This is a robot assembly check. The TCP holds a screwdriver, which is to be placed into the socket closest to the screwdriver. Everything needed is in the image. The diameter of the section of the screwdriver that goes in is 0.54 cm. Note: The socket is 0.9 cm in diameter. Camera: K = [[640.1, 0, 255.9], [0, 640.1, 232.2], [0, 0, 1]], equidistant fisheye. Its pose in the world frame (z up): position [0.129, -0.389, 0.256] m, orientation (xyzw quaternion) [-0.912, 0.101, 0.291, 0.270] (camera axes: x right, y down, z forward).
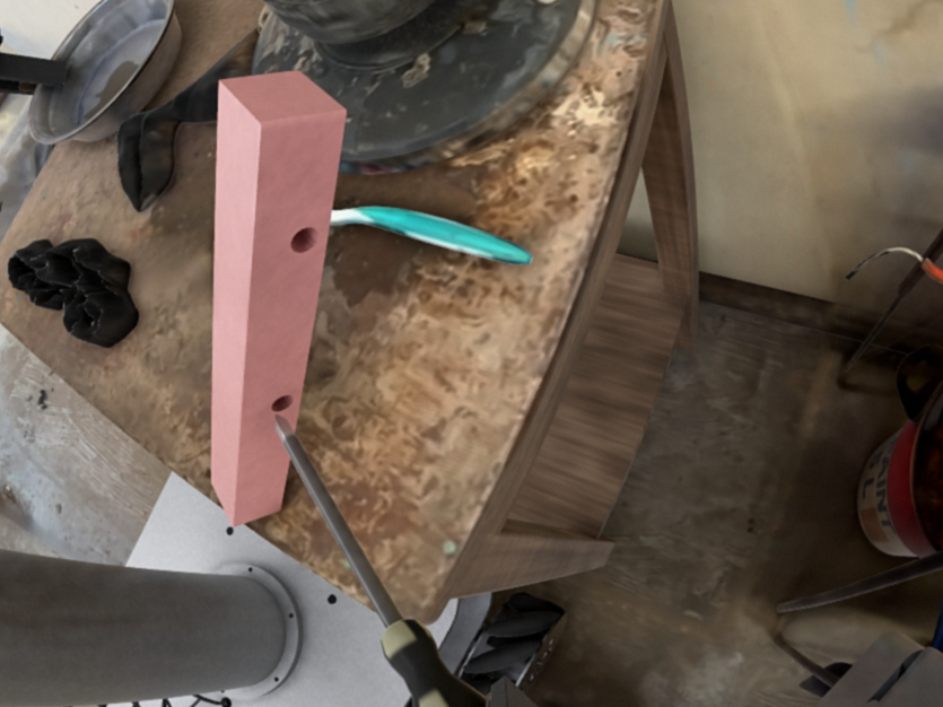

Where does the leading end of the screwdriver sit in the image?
(276, 415)
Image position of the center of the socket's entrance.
(282, 403)
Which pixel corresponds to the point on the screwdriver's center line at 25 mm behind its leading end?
(302, 463)
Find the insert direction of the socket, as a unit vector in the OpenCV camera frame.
[-0.41, -0.57, 0.71]
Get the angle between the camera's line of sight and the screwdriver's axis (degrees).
46.6°
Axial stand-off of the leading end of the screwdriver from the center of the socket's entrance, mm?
6.2 mm
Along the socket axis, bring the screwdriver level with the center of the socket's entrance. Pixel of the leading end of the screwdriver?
(268, 402)
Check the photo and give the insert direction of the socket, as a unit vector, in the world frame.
[-0.48, 0.88, 0.00]
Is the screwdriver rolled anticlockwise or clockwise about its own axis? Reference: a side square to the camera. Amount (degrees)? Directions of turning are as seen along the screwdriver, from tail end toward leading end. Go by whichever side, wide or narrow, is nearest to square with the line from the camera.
Unclear from this view: probably between 31.0° clockwise and 4.0° anticlockwise. I'd look again from closer, or from another side.
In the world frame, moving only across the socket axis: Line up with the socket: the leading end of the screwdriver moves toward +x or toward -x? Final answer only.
+x
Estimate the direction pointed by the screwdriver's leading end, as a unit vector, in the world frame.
[-0.52, 0.83, -0.21]
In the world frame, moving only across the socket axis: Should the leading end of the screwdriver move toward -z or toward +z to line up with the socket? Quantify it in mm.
-z, 6.5 mm
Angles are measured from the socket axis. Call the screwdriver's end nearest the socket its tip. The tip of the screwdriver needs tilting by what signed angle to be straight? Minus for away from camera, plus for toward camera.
+12.7°
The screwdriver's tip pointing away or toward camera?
away
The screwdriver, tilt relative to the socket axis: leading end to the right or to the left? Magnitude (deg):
Right, 0.9°
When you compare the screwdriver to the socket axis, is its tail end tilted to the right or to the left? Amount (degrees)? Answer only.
Left, 0.9°
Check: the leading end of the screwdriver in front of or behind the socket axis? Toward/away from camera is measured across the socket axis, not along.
In front
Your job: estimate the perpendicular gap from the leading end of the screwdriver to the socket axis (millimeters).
6.7 mm
